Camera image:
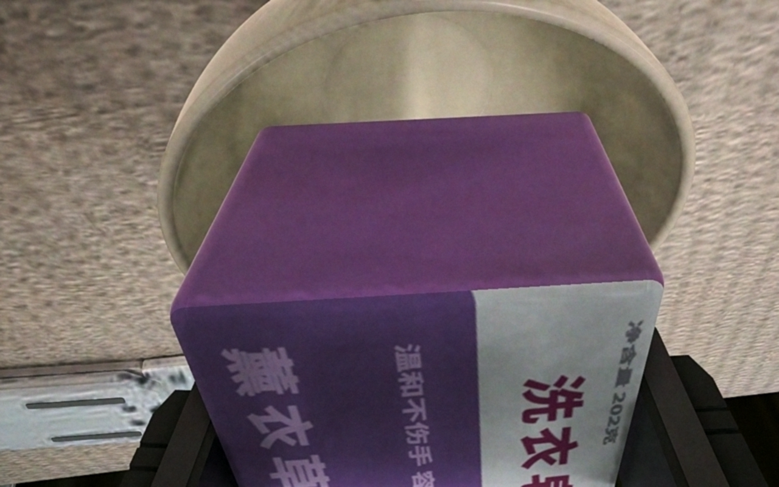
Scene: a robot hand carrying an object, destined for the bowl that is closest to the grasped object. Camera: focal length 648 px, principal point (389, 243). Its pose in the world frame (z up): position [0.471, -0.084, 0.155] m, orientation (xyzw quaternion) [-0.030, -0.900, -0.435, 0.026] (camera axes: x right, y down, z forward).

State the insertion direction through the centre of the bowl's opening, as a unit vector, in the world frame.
[0.00, 0.00, -1.00]

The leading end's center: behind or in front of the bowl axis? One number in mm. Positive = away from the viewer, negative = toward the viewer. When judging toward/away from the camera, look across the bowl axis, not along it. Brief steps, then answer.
Leading end at (430, 264), bowl at (428, 234)
Gap along the axis ≈ 14.6 mm
Pushed straight in, it lands at (423, 212)
Its miss has a component of 22.9 px toward the viewer
Scale that way ≈ 2.78 px/mm
Offset = 22.9 / 2.78 = 8.2 mm
Answer: -8.2

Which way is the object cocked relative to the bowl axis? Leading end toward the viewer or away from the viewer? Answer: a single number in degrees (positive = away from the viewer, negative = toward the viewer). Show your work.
If it were straight, the object would be seen about 54° from end-on
It's seen about 40° from end-on
Its tail end leans 54 - 40 = 14° toward the viewer, so its leading end points away from the viewer
Answer: 14

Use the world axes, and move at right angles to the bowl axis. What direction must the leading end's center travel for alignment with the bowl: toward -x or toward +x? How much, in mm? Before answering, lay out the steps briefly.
Move to the right ≈ 0.4 mm, along [-0.99, -0.10, 0.00]
Move away from the viewer ≈ 8.2 mm, along [-0.10, 0.99, 0.00]
x: 0.4 × -0.99 + 8.2 × -0.1 = -1.2 mm
Answer: 1.2 mm -x

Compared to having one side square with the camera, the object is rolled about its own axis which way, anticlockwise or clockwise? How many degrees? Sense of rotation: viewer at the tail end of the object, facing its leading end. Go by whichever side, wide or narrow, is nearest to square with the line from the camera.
4° clockwise

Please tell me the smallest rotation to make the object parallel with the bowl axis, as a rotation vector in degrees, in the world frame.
[-14, -1, 0]
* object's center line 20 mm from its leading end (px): (440, 332)
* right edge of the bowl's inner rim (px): (678, 199)
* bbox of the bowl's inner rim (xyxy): [171, 15, 682, 355]
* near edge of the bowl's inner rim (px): (397, 17)
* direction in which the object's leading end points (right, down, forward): [-0.04, -0.61, 0.79]
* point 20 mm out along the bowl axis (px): (438, 306)
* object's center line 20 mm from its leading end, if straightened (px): (442, 347)
